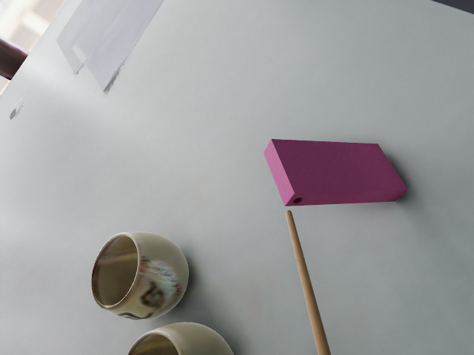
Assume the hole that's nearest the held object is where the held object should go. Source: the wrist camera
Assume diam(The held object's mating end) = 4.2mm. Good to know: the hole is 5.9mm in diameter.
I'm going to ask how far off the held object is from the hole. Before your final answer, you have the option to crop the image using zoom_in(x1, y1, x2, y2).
zoom_in(230, 160, 330, 260)
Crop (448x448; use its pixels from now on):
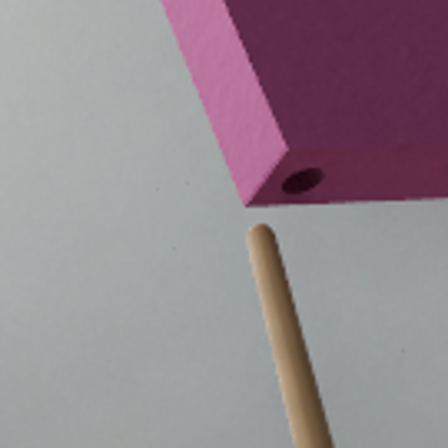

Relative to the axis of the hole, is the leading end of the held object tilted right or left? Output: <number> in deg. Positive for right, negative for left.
5

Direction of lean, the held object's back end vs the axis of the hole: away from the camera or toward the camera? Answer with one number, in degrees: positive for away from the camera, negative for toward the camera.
-16

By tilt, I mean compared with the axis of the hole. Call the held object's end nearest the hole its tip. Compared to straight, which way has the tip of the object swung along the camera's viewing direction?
Away from the camera

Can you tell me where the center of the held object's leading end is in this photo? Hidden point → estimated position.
(258, 228)

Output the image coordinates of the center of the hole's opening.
(303, 181)

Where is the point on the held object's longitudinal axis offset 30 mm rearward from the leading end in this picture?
(305, 412)

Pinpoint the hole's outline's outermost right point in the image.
(324, 172)

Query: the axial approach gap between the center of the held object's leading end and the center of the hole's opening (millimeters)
4.6 mm
